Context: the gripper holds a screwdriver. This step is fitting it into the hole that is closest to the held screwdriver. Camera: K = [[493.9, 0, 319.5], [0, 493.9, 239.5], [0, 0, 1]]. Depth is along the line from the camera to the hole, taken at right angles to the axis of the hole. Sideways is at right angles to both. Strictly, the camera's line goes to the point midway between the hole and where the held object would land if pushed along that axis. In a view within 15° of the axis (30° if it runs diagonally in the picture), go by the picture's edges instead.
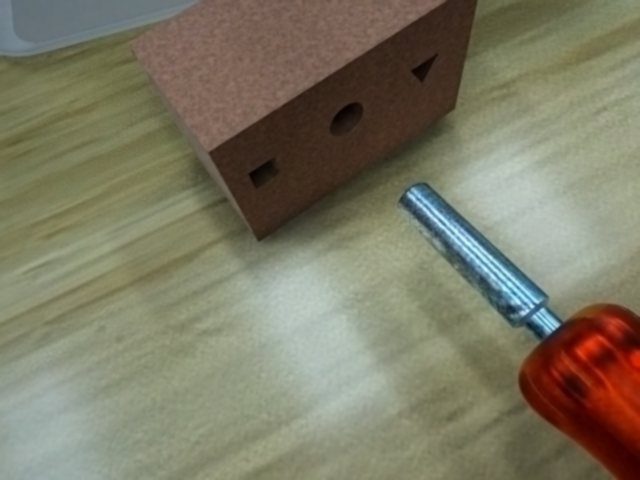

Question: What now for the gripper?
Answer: Swing the screwdriver's back end 2.6° left and 4.3° away from the camera, pivoting on its leading end. Shift the screwdriver 1.5 mm right and 2.7 mm toward the camera. Then guide it straight in.
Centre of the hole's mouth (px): [346, 119]
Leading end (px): [411, 196]
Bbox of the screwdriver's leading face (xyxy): [395, 181, 426, 212]
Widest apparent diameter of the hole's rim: 43 px
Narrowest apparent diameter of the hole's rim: 22 px
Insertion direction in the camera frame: [-0.57, -0.72, 0.39]
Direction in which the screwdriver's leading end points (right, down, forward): [-0.57, -0.68, 0.47]
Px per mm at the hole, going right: 3.7
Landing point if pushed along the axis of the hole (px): [346, 127]
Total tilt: 5.0°
